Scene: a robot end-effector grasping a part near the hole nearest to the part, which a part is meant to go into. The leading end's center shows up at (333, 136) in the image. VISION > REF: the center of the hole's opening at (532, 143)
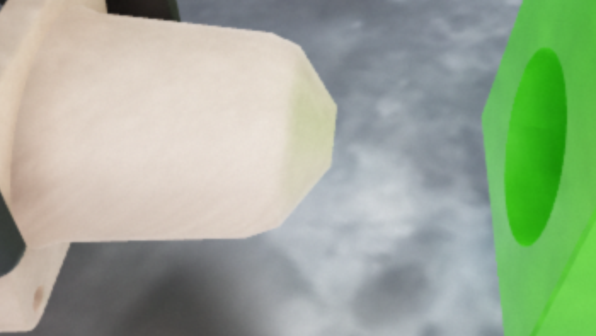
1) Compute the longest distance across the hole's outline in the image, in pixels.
201 px
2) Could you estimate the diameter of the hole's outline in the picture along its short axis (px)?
59 px
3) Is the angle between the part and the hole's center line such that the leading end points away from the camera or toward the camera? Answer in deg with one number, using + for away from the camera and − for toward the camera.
-3.2
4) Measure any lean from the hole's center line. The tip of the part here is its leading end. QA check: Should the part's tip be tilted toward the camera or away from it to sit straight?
The tip should be tilted 3.2° away from the camera.
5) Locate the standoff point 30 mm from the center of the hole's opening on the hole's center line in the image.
(349, 123)
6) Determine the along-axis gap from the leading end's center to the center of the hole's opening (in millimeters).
32.0 mm
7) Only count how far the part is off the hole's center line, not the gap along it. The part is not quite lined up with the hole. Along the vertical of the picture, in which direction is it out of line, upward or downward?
Downward
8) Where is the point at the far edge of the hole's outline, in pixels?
(506, 141)
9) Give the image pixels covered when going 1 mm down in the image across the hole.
6.1
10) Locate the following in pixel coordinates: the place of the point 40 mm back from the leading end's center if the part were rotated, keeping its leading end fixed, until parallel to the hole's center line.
(42, 105)
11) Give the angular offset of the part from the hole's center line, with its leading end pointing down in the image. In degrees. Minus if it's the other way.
-3.4
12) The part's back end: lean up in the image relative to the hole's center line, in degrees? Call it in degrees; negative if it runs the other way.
-3.4
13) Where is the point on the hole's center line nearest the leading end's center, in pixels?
(336, 121)
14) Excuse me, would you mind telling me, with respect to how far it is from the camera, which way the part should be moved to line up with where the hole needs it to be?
Nearer the camera
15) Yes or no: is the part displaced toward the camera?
No
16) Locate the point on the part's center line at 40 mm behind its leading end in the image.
(44, 122)
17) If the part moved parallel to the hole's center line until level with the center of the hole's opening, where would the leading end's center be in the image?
(528, 156)
